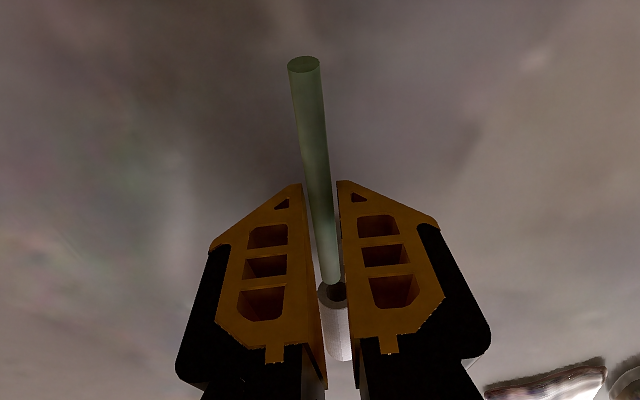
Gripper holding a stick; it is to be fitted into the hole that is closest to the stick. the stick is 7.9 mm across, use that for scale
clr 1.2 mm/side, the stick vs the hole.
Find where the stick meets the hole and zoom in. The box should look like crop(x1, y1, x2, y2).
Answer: crop(270, 230, 400, 360)
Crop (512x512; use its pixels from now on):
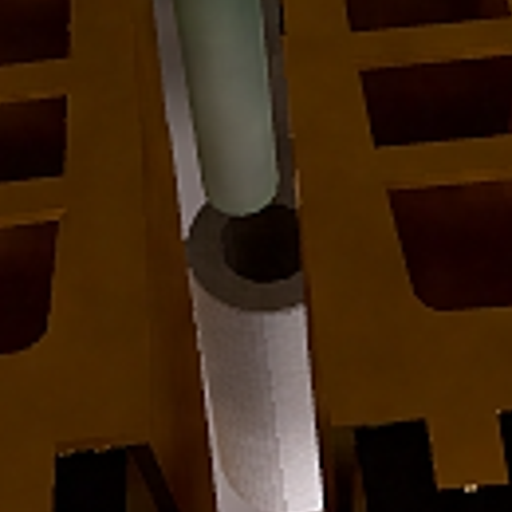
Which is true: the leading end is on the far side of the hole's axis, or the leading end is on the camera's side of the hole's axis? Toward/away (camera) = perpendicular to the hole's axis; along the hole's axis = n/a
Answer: Far side
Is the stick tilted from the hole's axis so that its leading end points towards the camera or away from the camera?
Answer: Away
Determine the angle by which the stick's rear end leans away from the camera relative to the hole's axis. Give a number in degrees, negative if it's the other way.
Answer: -6
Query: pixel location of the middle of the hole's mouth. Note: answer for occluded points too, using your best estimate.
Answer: [266, 241]
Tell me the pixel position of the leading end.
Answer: [240, 182]
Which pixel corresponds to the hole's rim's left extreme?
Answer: [218, 247]
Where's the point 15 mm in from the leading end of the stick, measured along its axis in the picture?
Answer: [229, 101]
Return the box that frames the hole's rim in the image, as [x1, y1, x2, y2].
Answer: [218, 202, 315, 283]
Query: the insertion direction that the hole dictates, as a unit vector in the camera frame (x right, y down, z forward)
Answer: [0.10, 0.74, 0.66]
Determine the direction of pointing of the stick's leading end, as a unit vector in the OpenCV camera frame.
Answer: [0.09, 0.67, 0.74]
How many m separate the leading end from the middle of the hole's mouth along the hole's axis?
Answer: 0.009 m
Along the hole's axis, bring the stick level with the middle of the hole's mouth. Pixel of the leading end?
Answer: [246, 231]
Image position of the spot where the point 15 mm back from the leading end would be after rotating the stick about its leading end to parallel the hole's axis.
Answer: [228, 89]
